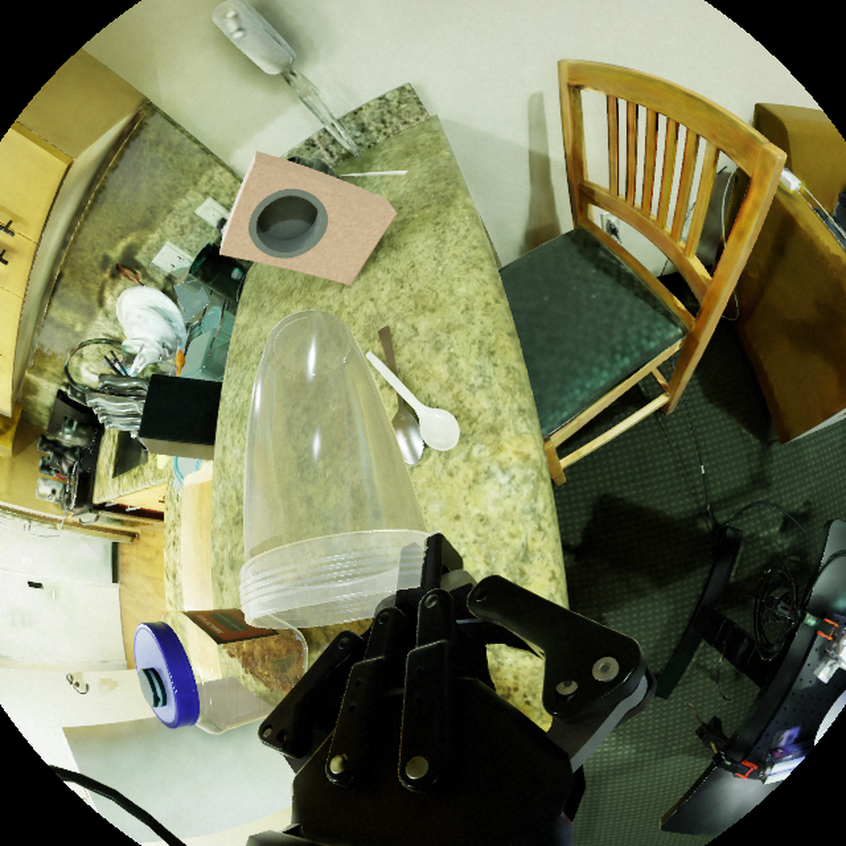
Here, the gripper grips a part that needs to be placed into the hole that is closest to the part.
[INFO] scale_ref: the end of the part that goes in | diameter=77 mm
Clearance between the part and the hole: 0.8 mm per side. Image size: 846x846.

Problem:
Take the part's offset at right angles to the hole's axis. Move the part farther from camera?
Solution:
Yes
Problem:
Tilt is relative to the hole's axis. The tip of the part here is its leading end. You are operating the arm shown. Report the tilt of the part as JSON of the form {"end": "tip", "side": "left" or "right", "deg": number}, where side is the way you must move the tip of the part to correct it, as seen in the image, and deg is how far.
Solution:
{"end": "tip", "side": "left", "deg": 5}
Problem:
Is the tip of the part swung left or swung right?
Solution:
It's swung right.
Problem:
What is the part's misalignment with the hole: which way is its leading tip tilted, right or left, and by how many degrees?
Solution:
Right, 5 degrees
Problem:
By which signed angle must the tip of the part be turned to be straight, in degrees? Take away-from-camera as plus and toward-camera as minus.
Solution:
-6°
